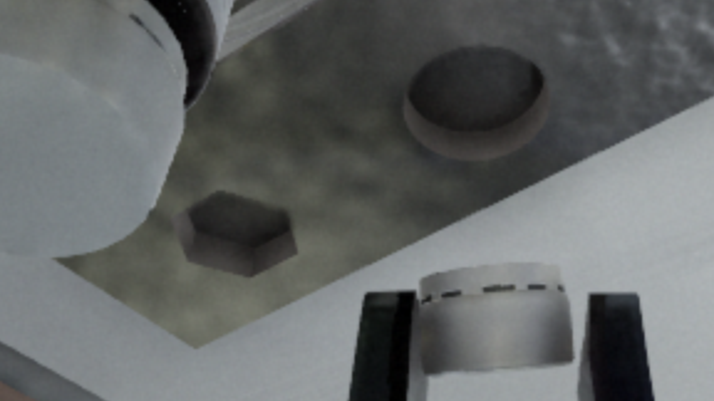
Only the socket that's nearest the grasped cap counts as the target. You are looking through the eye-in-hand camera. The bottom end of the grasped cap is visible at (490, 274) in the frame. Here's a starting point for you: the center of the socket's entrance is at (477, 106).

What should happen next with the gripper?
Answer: Swing the grasped cap's tail end 32° to the near side, pivoting on its leading end. Move the grasped cap 2.2 mm to the near side. Then guide it straight in.

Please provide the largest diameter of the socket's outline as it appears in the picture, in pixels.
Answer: 148 px

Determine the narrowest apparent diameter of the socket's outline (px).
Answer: 114 px

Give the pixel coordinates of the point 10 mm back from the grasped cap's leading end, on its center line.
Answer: (496, 345)

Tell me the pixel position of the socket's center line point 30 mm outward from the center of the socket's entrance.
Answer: (490, 233)

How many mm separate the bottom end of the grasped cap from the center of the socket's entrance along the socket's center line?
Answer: 36.1 mm

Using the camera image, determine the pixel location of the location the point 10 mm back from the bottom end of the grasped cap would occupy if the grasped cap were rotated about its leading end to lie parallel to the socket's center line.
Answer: (495, 331)
